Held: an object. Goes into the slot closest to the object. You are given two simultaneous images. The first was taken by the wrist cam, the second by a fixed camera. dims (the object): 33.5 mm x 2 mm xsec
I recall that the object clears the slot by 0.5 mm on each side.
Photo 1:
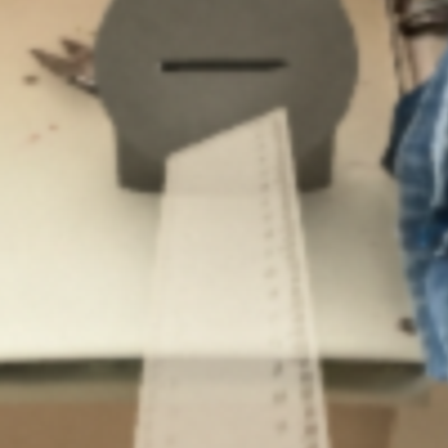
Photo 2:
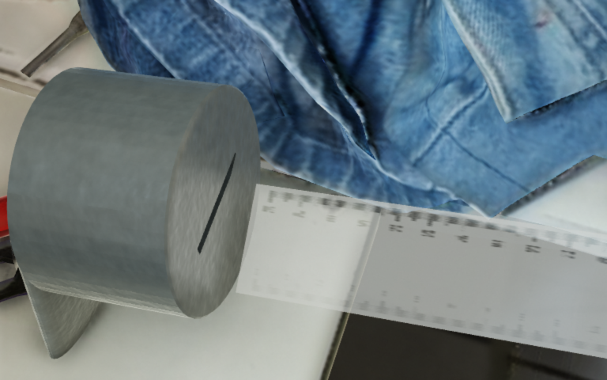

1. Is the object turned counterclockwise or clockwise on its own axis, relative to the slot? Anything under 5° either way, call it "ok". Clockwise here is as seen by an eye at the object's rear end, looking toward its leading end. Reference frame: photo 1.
counterclockwise
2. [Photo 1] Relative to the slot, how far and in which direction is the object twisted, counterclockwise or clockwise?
It's twisted 25.1° counterclockwise.
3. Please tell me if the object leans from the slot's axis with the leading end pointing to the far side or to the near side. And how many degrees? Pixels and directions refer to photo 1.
0.9° to the far side
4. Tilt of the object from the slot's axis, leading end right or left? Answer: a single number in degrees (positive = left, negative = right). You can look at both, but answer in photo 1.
-0.5
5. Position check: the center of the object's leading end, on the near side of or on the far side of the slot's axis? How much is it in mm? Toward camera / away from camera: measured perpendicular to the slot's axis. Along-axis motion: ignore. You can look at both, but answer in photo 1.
18.6 mm to the far side
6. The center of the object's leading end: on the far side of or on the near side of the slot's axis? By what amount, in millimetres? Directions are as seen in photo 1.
18.6 mm to the far side
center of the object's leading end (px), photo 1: (227, 134)
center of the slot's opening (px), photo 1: (225, 65)
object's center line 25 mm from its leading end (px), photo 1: (227, 164)
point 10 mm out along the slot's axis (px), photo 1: (226, 75)
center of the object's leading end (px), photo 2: (247, 238)
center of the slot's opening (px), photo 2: (217, 202)
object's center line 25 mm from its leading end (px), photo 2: (324, 250)
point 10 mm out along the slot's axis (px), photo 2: (249, 207)
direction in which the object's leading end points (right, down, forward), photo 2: [-0.94, -0.13, 0.33]
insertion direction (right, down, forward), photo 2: [-0.94, -0.14, 0.31]
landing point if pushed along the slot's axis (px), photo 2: (232, 235)
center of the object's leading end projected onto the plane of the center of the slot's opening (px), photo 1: (227, 129)
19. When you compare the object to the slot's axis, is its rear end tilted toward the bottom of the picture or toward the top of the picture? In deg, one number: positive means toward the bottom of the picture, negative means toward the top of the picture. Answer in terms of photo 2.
0.0
